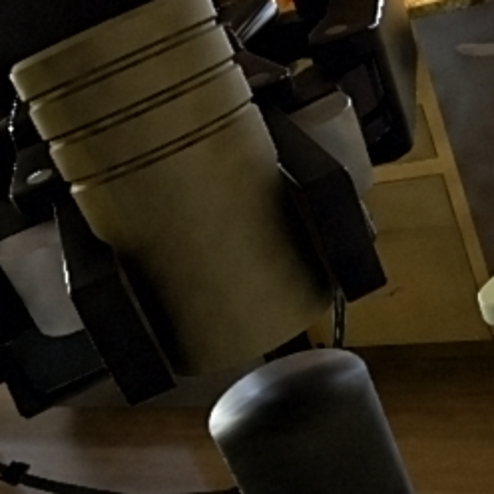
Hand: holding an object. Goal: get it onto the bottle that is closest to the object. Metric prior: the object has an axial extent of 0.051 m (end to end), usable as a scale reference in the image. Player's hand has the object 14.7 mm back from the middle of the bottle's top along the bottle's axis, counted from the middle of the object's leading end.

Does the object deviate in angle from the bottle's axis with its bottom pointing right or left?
Right
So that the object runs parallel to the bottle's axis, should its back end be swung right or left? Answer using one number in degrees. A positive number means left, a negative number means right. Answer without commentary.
-1.8
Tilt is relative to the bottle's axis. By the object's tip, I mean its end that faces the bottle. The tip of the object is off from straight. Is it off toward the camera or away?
toward
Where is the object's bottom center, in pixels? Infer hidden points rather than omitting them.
(252, 328)
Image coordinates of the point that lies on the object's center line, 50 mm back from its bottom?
(109, 33)
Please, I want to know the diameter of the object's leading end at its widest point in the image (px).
184 px
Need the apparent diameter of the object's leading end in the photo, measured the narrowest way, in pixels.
54 px
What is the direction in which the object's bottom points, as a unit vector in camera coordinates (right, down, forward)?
[0.39, 0.86, 0.34]
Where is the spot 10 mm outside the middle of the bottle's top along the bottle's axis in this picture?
(266, 348)
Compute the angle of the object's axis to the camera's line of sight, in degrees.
72.9°
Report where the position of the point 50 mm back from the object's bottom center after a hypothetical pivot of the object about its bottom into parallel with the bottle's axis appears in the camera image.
(119, 31)
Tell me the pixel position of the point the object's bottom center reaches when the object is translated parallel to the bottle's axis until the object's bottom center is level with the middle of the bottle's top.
(283, 399)
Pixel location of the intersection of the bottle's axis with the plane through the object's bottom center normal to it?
(256, 325)
